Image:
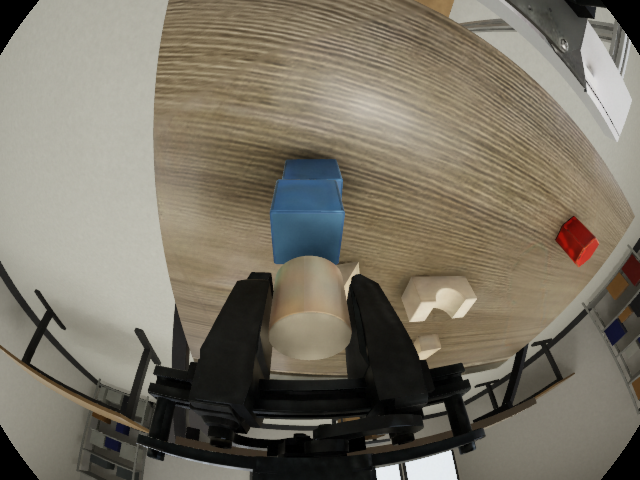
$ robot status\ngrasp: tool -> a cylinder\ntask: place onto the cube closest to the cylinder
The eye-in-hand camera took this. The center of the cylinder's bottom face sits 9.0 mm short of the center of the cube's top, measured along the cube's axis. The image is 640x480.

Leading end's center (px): (309, 282)
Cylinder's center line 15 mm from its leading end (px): (309, 308)
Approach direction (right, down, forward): [-0.05, -0.62, 0.78]
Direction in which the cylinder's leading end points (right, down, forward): [-0.04, -0.53, 0.85]
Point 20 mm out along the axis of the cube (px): (307, 276)
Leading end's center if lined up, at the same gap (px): (307, 255)
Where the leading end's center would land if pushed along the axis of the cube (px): (308, 267)
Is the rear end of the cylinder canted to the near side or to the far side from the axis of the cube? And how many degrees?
6 deg to the near side
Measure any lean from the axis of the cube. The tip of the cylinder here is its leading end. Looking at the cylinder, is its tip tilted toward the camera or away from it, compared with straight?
away
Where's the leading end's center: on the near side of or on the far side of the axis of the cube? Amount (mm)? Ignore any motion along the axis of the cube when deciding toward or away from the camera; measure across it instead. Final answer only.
15.5 mm to the far side
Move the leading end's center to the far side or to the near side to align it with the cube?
Near side
